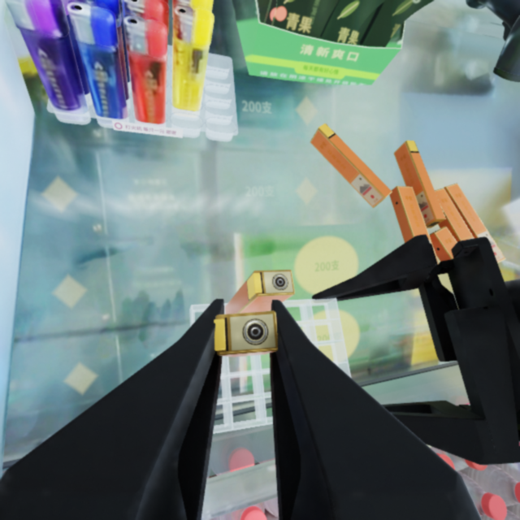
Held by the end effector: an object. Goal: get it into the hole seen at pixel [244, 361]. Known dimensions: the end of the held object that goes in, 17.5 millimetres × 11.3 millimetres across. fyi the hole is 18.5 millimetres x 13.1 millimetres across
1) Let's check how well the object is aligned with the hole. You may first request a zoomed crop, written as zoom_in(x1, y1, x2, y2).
zoom_in(200, 300, 330, 430)
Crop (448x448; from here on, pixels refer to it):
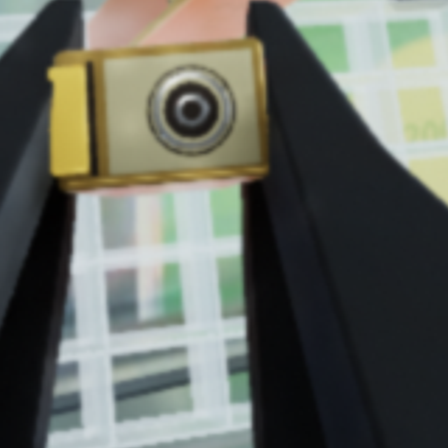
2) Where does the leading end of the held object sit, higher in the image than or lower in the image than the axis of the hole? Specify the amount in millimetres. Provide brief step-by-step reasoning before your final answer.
Leading end at (166, 154), hole at (153, 211)
Gap along the axis ≈ 24.7 mm
Pushed straight in, it lands at (132, 170)
Its miss has a component of 40.5 px up in the image
Scale that way ≈ 6.07 px/mm
Offset = 40.5 / 6.07 = 6.7 mm
Final answer: higher, 6.7 mm
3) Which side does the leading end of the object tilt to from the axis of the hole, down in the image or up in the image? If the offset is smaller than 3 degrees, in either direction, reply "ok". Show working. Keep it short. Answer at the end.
Leading end at (166, 154)
50 mm back along its center line: (164, 135)
If it were straight, that would be at (273, 104)
The difference has a component of 32.8 px down in the image
At about 9.26 px/mm, that's 32.8 / 9.26 = 3.5 mm
Its tail end leans asin(3.5 / 50) = 4° that way, so its leading end points up in the image
Final answer: up
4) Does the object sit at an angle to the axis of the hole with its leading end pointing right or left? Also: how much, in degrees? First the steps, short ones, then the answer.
Leading end at (166, 154)
50 mm back along its center line: (164, 135)
If it were straight, that would be at (273, 104)
The difference has a component of 105.3 px left
At about 8.75 px/mm, that's 105.3 / 8.75 = 12.0 mm
Its tail end leans asin(12.0 / 50) = 14° that way, so its leading end points right
Final answer: right, 14 degrees
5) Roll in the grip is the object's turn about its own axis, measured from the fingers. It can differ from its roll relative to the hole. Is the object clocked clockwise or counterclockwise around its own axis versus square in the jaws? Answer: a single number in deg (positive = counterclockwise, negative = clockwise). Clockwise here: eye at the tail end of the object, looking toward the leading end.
6
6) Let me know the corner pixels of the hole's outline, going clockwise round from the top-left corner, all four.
(97, 177), (201, 167), (210, 246), (103, 258)
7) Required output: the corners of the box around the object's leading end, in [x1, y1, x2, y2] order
[107, 112, 227, 198]
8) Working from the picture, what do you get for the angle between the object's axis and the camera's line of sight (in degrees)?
2 degrees
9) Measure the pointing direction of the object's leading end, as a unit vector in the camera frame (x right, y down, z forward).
[-0.03, 0.30, 0.95]
